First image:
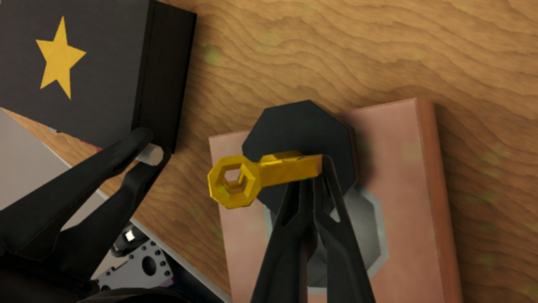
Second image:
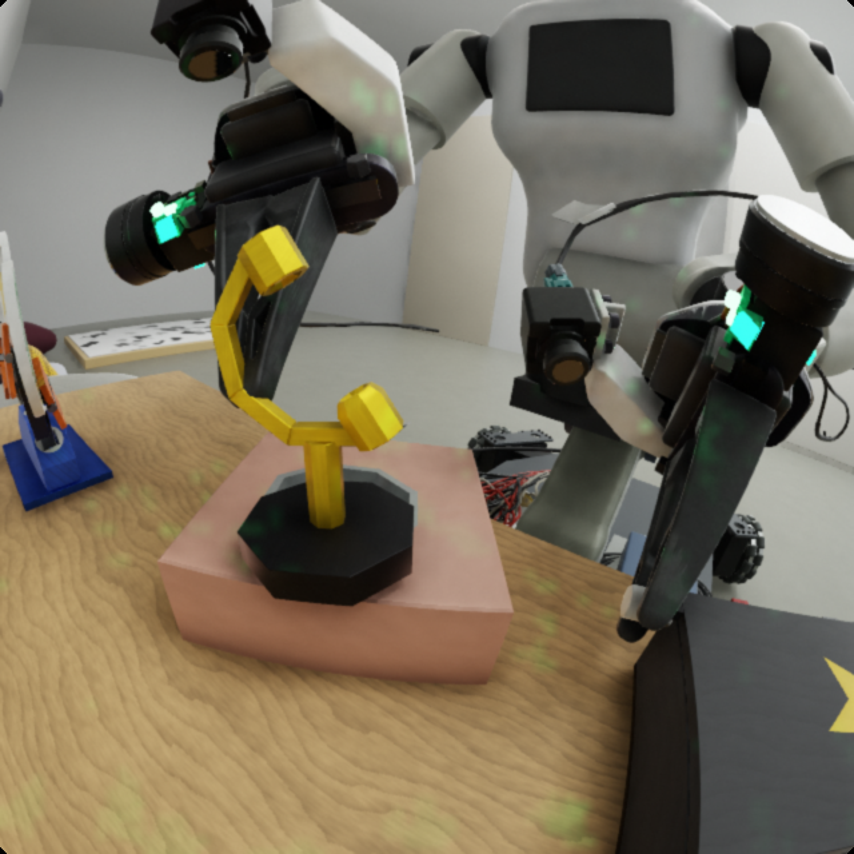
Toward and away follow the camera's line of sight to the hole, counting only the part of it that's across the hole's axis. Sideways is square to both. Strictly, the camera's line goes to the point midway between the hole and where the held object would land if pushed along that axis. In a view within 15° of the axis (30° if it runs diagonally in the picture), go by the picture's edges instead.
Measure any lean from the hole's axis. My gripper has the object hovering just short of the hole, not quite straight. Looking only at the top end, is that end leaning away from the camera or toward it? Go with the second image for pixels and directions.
Away from the camera.
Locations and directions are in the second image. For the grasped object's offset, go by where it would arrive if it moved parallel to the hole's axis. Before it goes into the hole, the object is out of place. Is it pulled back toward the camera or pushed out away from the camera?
Pulled back
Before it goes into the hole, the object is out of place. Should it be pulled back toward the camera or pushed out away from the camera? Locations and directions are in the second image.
Pushed out
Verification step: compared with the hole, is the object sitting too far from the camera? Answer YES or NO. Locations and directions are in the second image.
NO
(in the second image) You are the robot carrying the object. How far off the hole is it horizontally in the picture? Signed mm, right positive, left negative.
-3.0 mm
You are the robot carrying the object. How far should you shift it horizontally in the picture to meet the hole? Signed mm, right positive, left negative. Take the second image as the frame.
+3.0 mm
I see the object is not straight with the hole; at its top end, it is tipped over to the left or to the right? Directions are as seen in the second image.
It is tipped to the left.
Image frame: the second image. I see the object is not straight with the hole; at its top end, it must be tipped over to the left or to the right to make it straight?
It must be tipped to the right.
